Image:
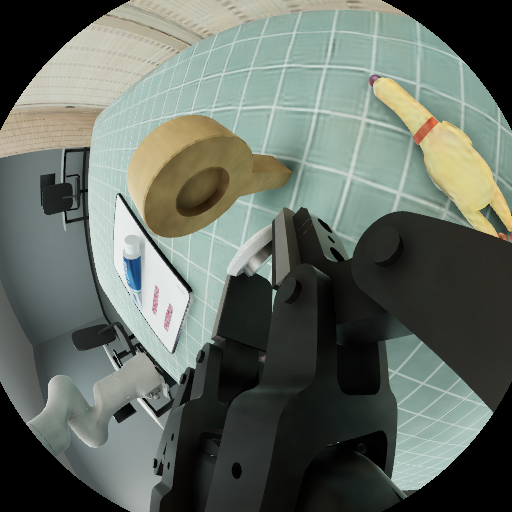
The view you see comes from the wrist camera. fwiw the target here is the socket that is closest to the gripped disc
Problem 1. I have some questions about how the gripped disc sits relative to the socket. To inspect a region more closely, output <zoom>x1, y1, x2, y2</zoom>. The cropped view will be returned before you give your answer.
<zoom>130, 120, 300, 290</zoom>
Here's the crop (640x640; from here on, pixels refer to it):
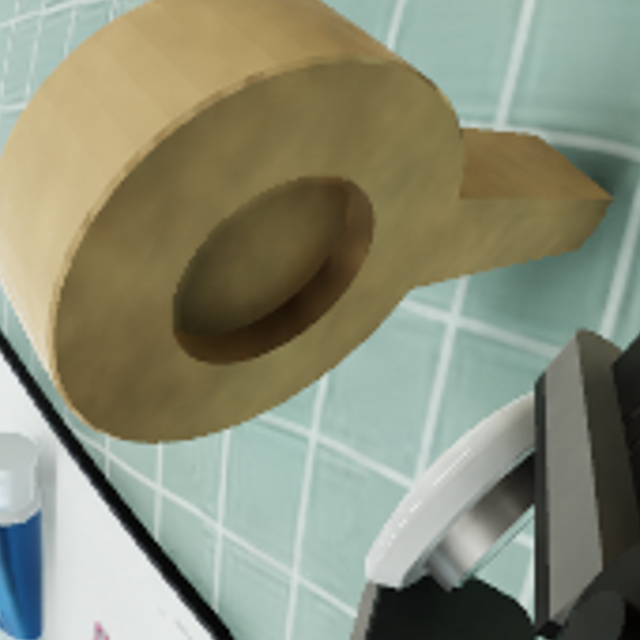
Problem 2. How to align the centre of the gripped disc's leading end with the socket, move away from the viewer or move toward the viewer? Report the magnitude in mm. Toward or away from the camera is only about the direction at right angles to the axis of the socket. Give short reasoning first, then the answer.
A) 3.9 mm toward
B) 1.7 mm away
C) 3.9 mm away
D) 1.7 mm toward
Leading end at [445, 461], socket at [277, 275]
Gap along the axis ≈ 35.7 mm
Pushed straight in, it lands at [269, 259]
Its miss has a component of 17.4 px toward the viewer
Scale that way ≈ 4.42 px/mm
Offset = 17.4 / 4.42 = 3.9 mm
=> C
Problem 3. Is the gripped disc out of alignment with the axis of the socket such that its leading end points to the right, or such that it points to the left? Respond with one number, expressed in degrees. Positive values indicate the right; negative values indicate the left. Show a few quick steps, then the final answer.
Leading end at [445, 461]
10 mm back along its center line: [509, 527]
If it were straight, that would be at [504, 530]
The difference has a component of 5.4 px to the right
At about 9.35 px/mm, that's 5.4 / 9.35 = 0.6 mm
Its tail end leans asin(0.6 / 10) = 3° that way, so its leading end points to the left
=> -3
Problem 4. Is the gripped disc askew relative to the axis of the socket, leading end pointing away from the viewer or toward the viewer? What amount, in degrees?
toward, 5 degrees
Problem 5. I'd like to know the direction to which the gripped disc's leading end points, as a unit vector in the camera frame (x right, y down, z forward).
[-0.69, -0.71, 0.11]
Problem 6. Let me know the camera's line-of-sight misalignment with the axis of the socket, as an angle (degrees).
55 degrees
